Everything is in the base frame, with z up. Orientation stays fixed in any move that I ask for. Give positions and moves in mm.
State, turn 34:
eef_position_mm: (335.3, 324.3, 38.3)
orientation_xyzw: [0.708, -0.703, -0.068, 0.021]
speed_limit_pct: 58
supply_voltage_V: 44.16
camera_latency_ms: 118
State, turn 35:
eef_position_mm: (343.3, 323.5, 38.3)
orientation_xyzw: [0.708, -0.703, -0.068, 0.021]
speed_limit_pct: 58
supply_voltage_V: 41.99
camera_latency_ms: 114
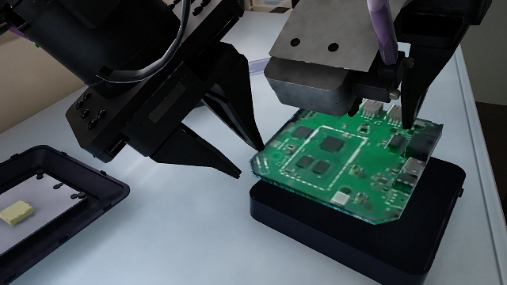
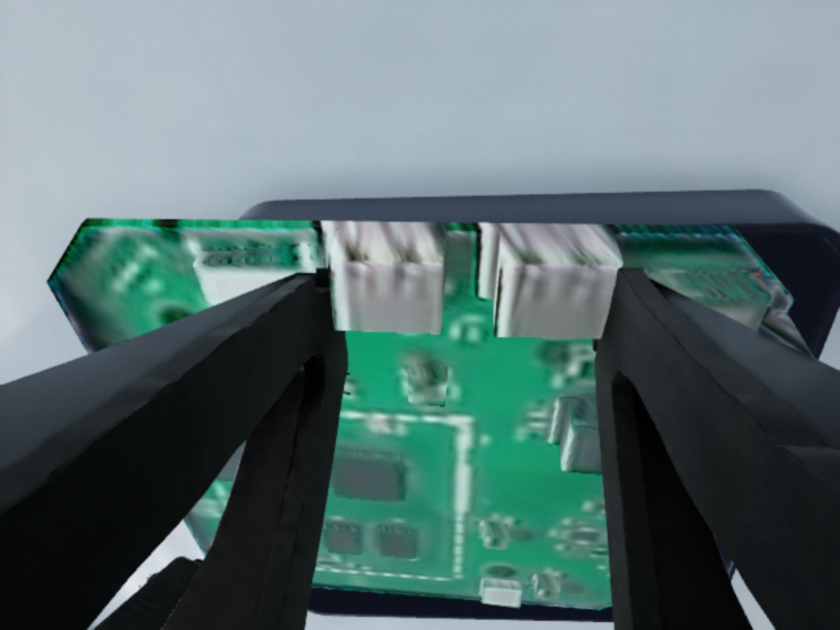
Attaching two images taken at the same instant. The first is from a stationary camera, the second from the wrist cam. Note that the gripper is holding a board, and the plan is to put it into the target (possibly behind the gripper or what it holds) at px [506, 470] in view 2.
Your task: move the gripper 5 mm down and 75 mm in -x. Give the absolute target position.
(268.3, 323.5, 33.3)
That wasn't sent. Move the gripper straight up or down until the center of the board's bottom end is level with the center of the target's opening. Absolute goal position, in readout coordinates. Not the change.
(343.3, 323.5, 27.2)
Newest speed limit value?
58%
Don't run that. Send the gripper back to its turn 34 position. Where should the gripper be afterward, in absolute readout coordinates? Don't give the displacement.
(335.3, 324.3, 38.3)
